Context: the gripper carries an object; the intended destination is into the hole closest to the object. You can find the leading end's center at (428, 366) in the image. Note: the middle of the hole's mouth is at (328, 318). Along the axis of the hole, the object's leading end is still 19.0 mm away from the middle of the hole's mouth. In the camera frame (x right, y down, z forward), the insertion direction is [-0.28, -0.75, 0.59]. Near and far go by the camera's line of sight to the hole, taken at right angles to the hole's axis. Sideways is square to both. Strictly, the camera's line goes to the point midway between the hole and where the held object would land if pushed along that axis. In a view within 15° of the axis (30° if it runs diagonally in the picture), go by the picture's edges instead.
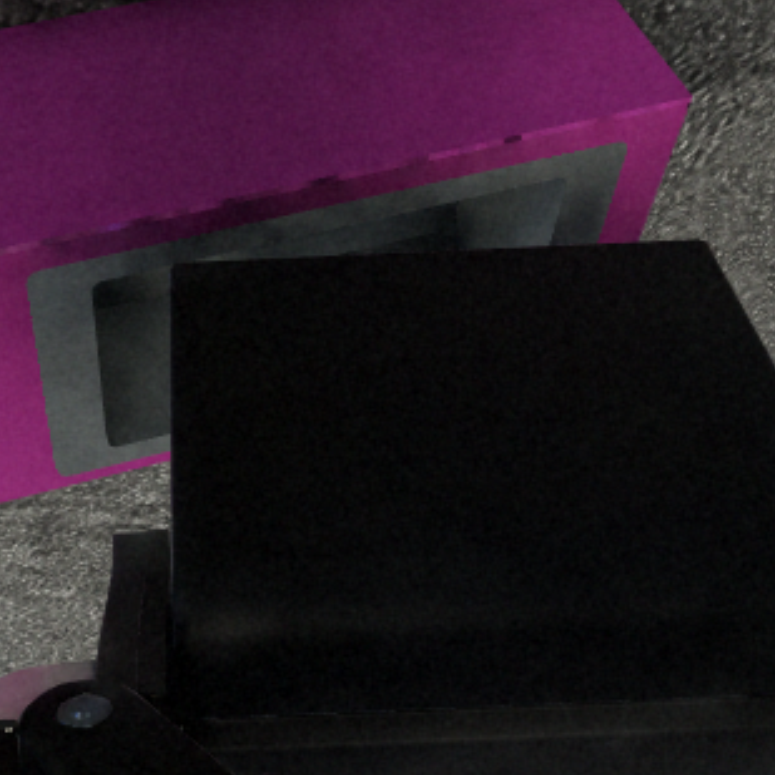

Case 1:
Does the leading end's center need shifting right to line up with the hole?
No
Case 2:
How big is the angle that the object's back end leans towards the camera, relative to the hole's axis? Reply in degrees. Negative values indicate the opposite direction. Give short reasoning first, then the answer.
If it were straight, the object would be seen about 58° from end-on
It's seen about 41° from end-on
Its back end leans 58 - 41 = 17° towards the camera, so its leading end points away from the camera
So: 17
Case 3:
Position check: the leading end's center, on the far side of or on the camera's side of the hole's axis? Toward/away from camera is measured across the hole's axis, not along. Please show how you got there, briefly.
Leading end at (428, 366), hole at (328, 318)
Gap along the axis ≈ 19.0 mm
Pushed straight in, it lands at (378, 268)
Its miss has a component of 23.5 px towards the camera
Scale that way ≈ 3.91 px/mm
Offset = 23.5 / 3.91 = 6.0 mm
So: Camera's side
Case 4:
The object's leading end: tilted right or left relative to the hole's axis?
Right
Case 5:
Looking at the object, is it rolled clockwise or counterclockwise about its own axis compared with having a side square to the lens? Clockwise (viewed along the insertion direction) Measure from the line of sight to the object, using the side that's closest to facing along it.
Clockwise
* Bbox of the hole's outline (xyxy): [90, 174, 571, 449]
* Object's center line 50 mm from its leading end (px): (500, 653)
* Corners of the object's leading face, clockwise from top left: (167, 260), (711, 236), (657, 458), (181, 479)
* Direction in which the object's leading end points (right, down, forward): [-0.02, -0.62, 0.78]
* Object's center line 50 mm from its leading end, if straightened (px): (594, 690)
